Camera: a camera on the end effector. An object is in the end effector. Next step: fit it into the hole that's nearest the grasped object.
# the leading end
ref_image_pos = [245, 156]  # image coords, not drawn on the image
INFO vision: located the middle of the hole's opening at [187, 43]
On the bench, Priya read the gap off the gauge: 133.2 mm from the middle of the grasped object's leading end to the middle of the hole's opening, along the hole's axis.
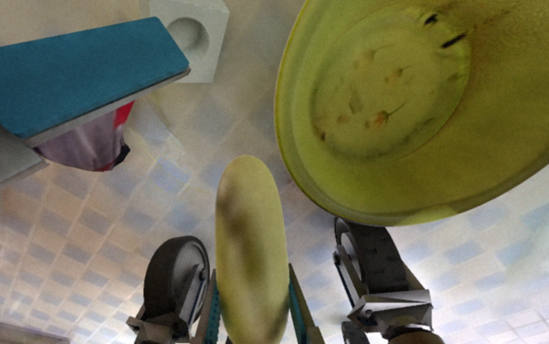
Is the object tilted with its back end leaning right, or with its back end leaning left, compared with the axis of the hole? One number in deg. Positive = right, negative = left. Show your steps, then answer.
Leading end at [245, 156]
50 mm back along its center line: [249, 216]
If it were straight, that would be at [272, 209]
The difference has a component of 23.6 px left
At about 1.26 px/mm, that's 23.6 / 1.26 = 18.7 mm
Its back end leans asin(18.7 / 50) = 22° that way, so its leading end points right
=> -22
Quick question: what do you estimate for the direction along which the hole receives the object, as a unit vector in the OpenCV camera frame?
[-0.45, -0.87, 0.20]
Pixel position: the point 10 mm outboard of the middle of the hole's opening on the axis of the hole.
[190, 50]
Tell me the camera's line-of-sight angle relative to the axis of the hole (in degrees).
38°
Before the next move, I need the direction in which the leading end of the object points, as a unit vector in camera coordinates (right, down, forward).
[-0.08, -0.98, 0.20]
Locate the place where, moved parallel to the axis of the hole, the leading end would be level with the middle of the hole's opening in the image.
[187, 44]
